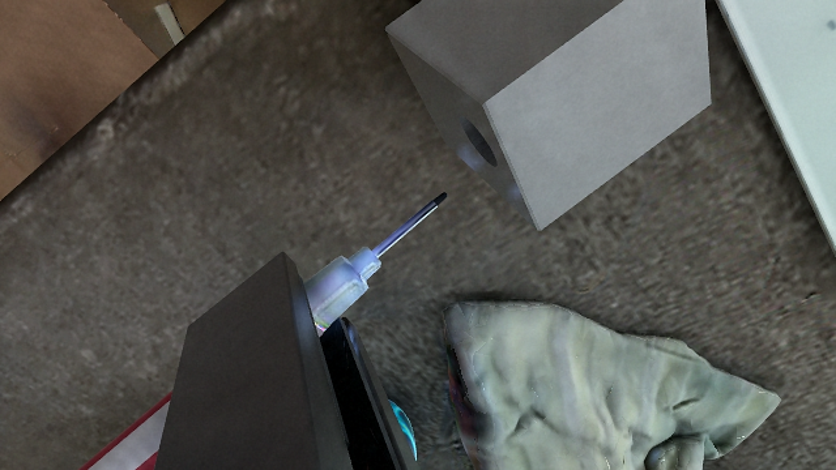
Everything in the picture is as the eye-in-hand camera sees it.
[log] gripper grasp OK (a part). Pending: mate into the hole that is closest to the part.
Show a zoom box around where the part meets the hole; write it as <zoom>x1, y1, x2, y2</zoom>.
<zoom>290, 50, 600, 360</zoom>
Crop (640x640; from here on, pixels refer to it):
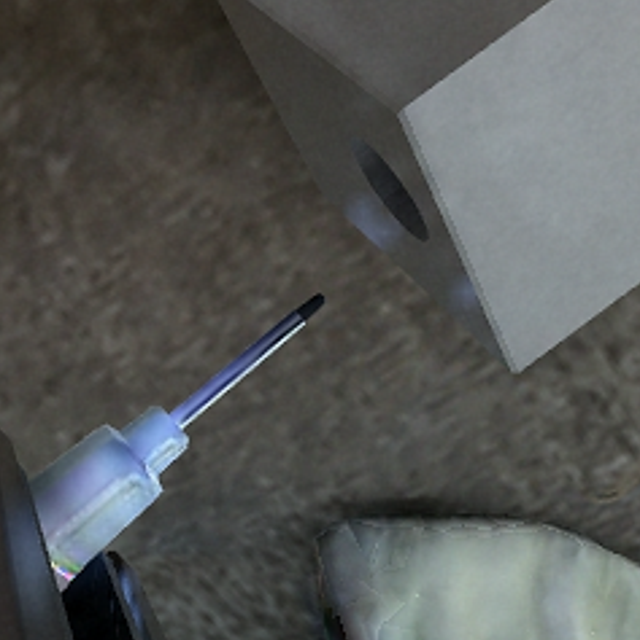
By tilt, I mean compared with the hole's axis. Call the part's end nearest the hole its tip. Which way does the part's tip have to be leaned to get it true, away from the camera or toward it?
Toward
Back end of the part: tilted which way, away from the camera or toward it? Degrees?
Toward the camera, 4°
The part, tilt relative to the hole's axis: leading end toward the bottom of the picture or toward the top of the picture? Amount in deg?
Up, 4°
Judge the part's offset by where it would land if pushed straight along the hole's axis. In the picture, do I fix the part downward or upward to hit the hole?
Fix it upward in the picture.
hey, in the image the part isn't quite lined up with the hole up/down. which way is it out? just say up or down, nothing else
down
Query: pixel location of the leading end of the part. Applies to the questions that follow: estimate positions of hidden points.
x=324, y=296
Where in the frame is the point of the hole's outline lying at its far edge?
x=379, y=198
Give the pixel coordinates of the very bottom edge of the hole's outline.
x=426, y=241
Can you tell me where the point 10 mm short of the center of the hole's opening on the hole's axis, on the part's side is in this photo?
x=306, y=250
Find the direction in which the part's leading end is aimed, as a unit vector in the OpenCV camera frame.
[0.76, -0.65, 0.09]
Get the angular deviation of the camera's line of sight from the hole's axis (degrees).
78°
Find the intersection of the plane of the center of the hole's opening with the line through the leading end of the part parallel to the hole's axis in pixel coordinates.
x=416, y=228
